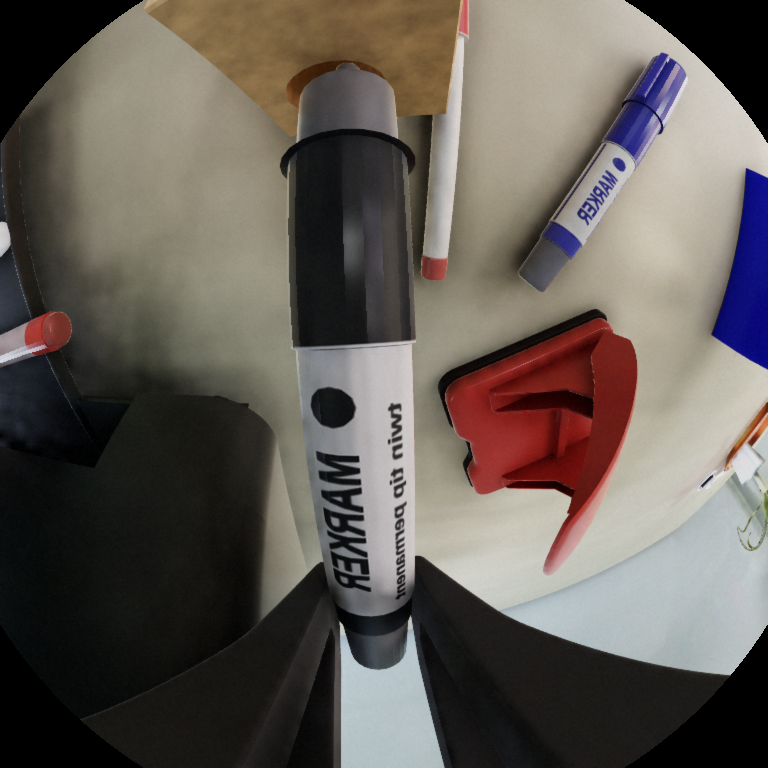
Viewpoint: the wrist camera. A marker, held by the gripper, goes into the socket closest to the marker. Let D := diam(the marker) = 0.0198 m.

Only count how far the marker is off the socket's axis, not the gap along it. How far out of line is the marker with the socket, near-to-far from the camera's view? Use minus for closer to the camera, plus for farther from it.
-11 mm
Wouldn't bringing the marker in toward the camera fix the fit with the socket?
No
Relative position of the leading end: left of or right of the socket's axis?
right
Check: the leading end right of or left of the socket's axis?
right
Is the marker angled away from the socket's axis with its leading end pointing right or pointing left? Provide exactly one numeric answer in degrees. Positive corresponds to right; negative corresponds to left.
3.2
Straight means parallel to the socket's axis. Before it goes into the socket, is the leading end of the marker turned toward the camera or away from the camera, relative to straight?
away
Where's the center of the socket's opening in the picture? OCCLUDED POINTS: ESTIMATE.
(336, 89)
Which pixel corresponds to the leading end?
(347, 66)
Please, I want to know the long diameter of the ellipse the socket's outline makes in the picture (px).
102
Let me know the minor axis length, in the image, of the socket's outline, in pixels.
53
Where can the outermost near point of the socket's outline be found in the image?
(332, 60)
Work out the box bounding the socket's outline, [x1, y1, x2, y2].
[285, 60, 386, 113]
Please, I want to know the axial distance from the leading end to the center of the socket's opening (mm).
3
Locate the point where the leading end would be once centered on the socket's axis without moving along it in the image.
(336, 98)
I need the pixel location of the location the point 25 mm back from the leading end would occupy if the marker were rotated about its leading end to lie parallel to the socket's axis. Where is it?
(357, 180)
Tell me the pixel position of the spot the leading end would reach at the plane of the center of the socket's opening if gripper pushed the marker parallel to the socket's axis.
(346, 57)
